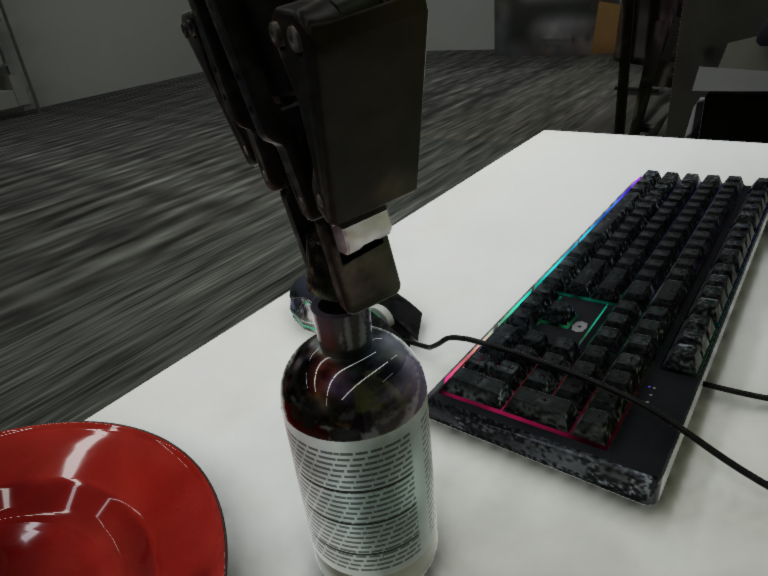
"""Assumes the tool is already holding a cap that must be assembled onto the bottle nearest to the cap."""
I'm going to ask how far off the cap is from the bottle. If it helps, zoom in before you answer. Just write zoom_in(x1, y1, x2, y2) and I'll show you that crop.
zoom_in(280, 250, 410, 380)
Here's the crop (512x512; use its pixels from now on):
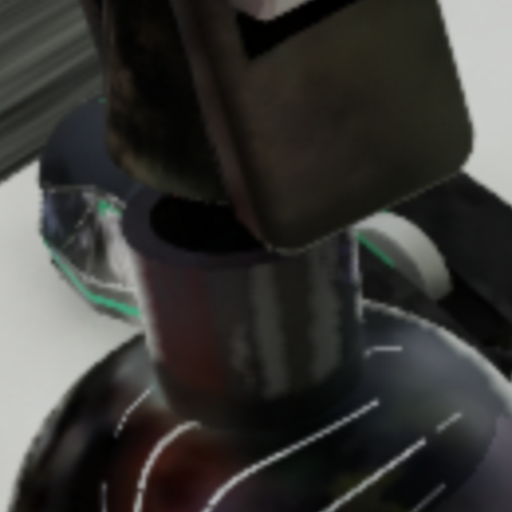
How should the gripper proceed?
Swing the cap's top 8.3° to the left and 3.5° nearer to the camera, pivoting on its leading end. Shift the cap 1.9 mm to the left and 1.8 mm nearer to the camera. Then push it straight on.
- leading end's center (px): (247, 145)
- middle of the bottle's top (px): (236, 208)
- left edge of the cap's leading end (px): (102, 147)
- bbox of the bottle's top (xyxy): [119, 152, 353, 269]
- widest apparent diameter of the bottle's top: 236 px
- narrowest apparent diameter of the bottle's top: 113 px
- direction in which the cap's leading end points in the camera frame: [-0.04, 0.92, 0.40]
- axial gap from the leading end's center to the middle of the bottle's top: 5.5 mm
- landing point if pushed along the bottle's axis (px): (255, 196)
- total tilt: 9.0°
